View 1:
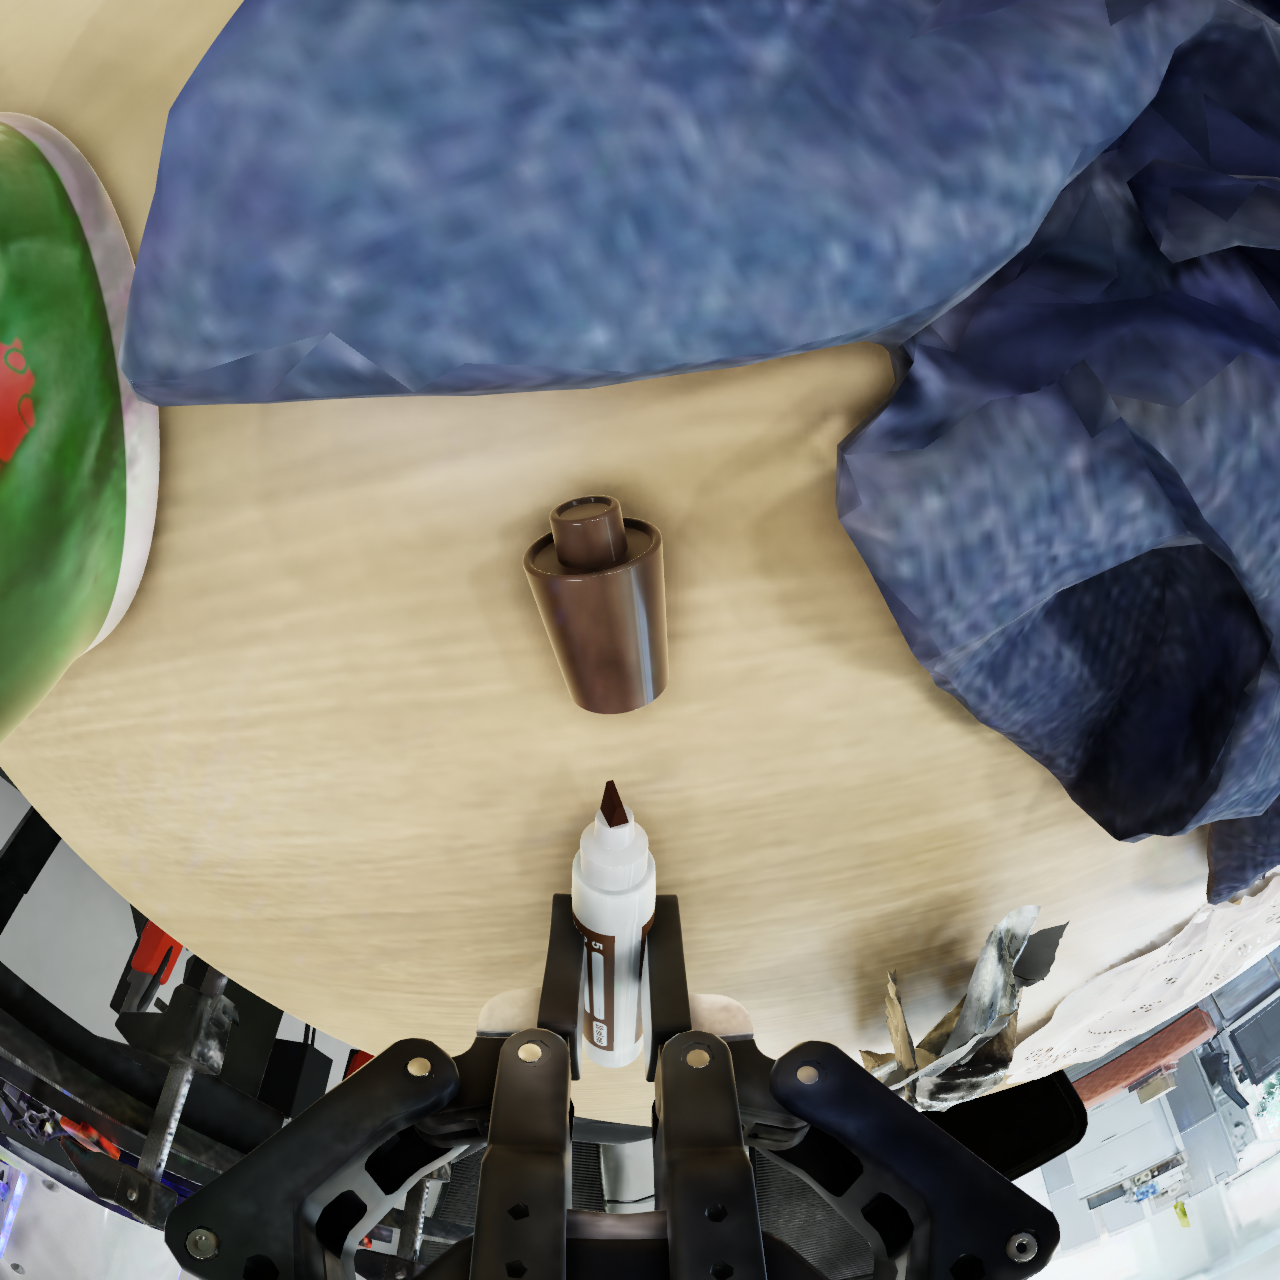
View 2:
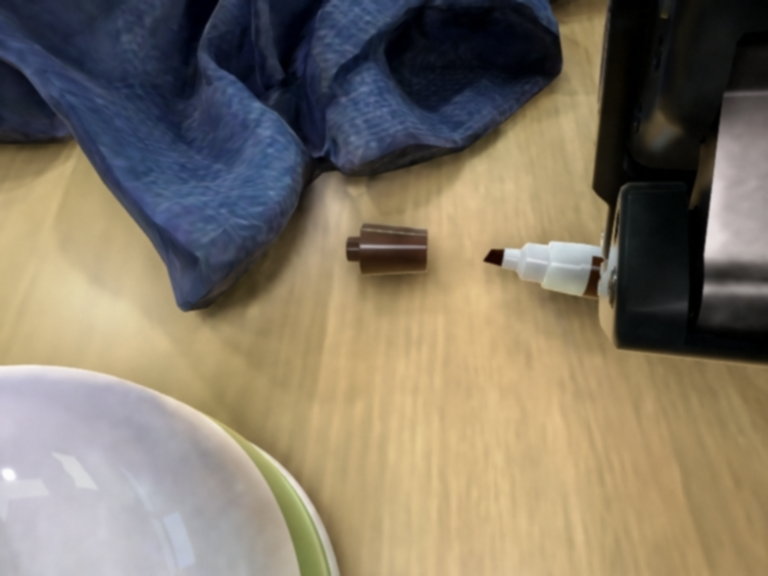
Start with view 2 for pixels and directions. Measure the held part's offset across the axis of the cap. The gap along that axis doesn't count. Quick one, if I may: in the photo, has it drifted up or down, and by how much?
Down, 1.6 mm
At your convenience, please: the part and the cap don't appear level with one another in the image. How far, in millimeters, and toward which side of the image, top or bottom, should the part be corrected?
Toward the top, 1.6 mm
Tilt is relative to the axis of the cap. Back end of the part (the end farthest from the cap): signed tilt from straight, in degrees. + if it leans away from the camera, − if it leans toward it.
-6.8°
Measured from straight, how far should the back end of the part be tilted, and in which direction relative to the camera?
6.8°, away from the camera
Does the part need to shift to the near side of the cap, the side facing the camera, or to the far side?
far
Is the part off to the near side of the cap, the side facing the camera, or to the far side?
near
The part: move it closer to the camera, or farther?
Farther
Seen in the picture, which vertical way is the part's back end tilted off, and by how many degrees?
Down, 7.9°
